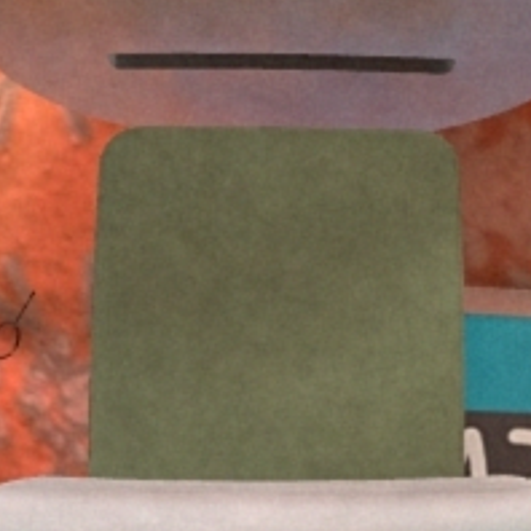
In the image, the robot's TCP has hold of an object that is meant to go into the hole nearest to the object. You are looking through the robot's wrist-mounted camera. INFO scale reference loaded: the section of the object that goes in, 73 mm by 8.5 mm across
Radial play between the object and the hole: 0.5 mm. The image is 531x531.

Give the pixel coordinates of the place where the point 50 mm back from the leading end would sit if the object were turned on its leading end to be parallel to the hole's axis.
[276, 378]

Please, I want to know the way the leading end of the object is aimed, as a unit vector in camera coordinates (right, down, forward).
[0.01, -0.98, 0.17]

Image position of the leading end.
[279, 130]

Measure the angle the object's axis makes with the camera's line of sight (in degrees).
72 degrees

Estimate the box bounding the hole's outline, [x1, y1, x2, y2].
[104, 53, 458, 74]

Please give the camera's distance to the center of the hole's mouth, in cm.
18.3 cm

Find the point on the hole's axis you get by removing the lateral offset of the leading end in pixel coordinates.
[280, 134]

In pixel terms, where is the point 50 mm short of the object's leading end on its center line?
[277, 378]

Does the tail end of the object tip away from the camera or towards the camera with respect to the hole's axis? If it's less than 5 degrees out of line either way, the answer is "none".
none

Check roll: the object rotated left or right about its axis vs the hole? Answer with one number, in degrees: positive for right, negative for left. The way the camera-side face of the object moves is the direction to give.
0

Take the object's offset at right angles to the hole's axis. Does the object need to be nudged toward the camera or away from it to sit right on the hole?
Away from it

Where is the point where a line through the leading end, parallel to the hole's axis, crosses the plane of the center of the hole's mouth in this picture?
[281, 56]

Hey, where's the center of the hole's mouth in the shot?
[281, 61]
